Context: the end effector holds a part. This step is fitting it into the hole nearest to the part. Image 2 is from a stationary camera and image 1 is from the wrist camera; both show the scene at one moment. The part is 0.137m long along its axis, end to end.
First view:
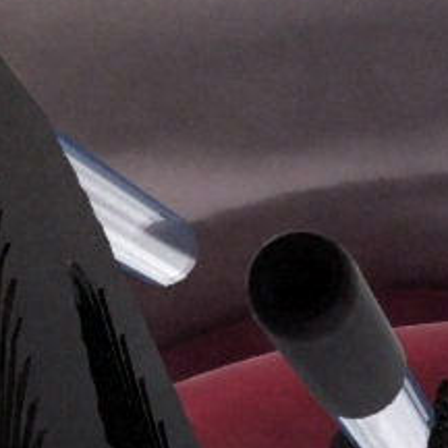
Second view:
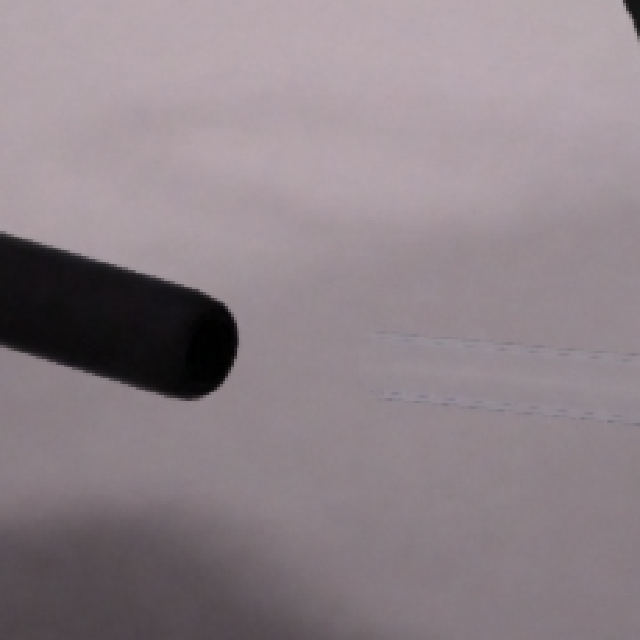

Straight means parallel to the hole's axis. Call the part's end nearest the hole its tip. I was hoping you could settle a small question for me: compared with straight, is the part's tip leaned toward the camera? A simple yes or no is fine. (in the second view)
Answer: No

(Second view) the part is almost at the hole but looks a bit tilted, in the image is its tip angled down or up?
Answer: its tip is angled down.

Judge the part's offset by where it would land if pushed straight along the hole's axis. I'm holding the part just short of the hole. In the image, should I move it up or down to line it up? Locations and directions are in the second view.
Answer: down

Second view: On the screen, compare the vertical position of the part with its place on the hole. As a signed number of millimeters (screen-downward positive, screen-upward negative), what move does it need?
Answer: +3.5 mm

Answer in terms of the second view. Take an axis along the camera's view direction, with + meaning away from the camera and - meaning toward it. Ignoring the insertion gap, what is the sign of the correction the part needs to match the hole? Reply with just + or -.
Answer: -
